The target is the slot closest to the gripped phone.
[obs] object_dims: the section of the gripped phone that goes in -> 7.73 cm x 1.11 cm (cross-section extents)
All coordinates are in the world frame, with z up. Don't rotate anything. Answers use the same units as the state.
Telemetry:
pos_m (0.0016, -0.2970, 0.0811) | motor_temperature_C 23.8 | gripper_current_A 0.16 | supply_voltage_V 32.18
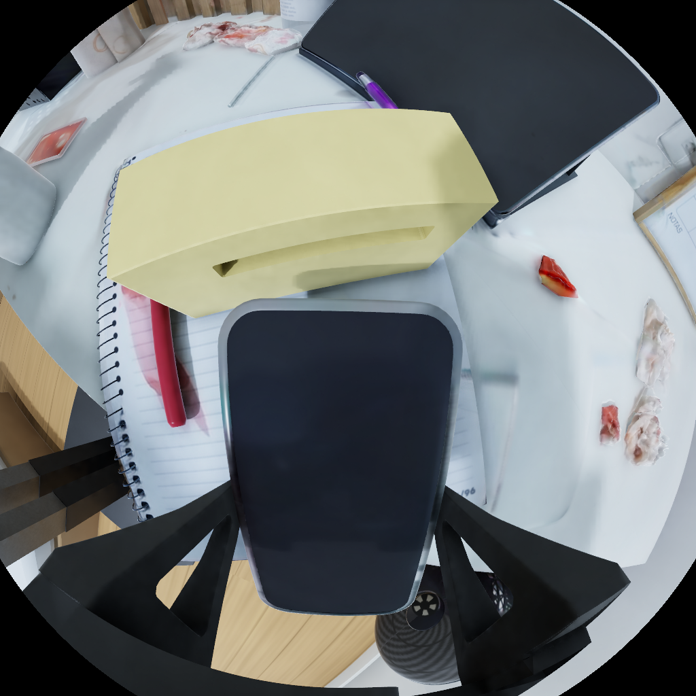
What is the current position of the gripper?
(0.0016, -0.2970, 0.0811)

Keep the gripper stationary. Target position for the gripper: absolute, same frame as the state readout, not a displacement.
(0.0016, -0.2970, 0.0811)
